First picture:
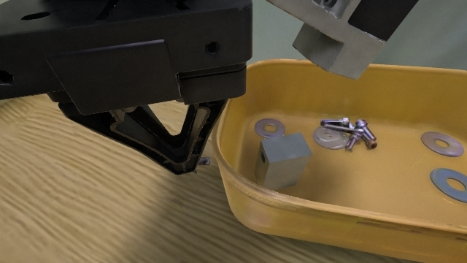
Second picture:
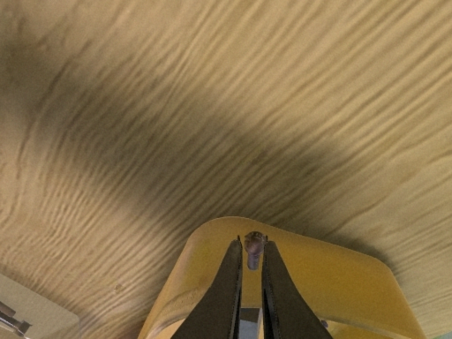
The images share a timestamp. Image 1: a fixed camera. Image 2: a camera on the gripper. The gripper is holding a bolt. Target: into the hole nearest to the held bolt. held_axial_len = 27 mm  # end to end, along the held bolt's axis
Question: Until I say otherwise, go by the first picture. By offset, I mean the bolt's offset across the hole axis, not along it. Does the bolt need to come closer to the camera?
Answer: Yes.
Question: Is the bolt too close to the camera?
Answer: No.
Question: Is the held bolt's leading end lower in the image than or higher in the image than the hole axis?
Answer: Higher
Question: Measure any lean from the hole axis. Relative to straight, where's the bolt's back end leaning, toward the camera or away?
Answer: It's leaning toward the camera.
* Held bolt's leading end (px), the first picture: [210, 161]
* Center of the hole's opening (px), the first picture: [262, 157]
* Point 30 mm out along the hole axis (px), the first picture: [220, 165]
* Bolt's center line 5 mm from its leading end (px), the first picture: [202, 161]
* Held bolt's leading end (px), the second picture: [252, 266]
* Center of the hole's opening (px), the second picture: [244, 304]
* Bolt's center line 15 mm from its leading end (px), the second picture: [253, 252]
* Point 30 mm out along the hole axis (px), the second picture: [244, 270]
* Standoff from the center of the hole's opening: 0.036 m
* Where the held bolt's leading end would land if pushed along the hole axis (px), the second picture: [252, 307]
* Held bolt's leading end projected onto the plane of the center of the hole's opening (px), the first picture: [261, 151]
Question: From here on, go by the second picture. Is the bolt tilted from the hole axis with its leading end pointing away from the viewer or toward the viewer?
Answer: Away
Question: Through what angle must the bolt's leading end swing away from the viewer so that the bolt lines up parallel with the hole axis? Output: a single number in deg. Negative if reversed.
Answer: -12.2
